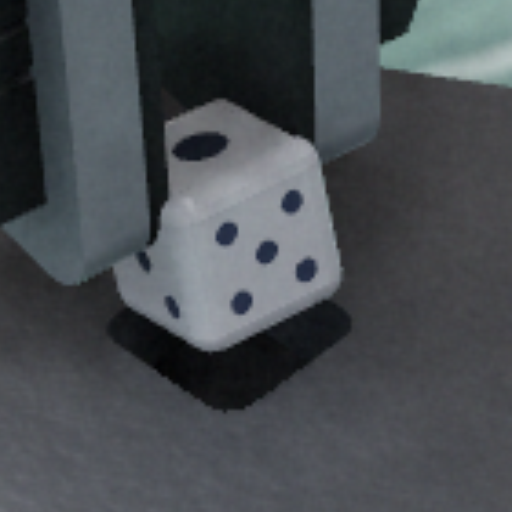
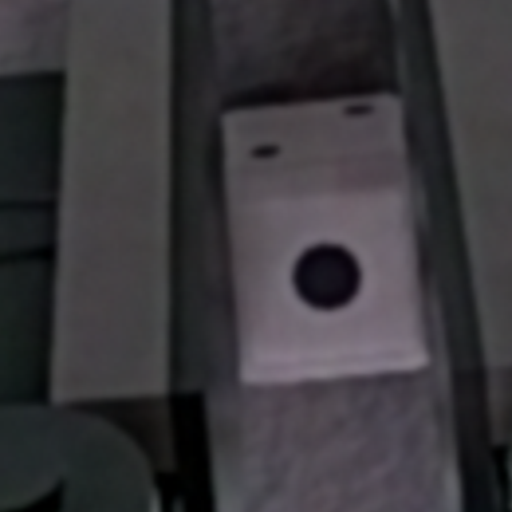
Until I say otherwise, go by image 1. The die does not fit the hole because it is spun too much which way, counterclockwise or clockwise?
clockwise

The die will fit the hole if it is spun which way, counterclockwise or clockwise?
counterclockwise

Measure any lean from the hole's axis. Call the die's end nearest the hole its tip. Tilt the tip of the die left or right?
Left

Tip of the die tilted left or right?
Right

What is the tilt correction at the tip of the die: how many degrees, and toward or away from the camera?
14° away from the camera
